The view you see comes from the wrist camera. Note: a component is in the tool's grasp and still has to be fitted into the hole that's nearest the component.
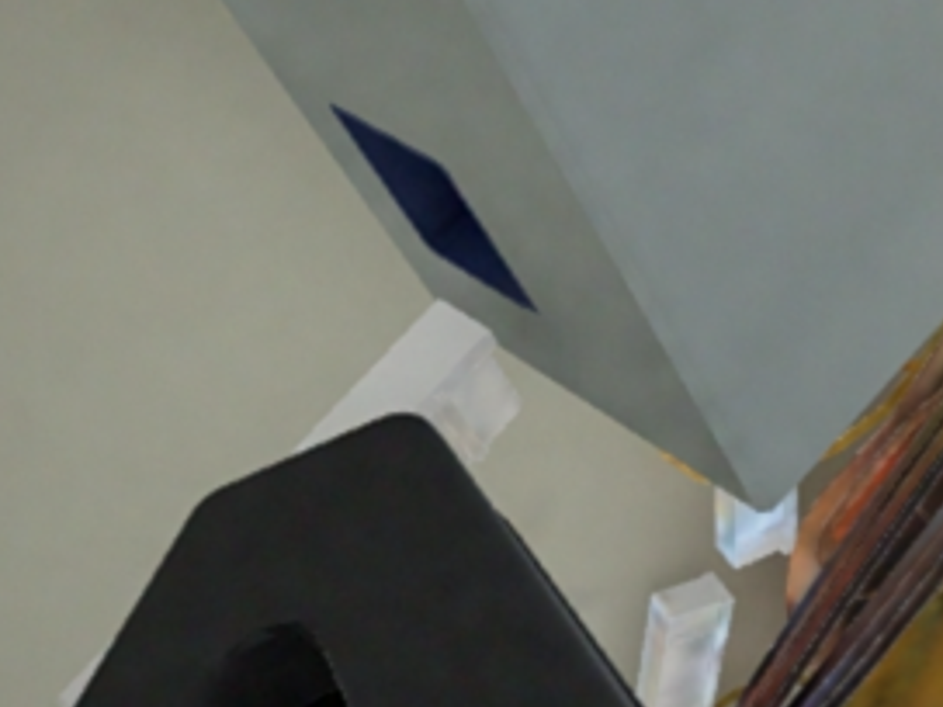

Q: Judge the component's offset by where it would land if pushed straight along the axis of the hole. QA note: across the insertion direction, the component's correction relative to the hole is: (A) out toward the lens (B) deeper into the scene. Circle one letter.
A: A
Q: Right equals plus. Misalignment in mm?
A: 8 mm
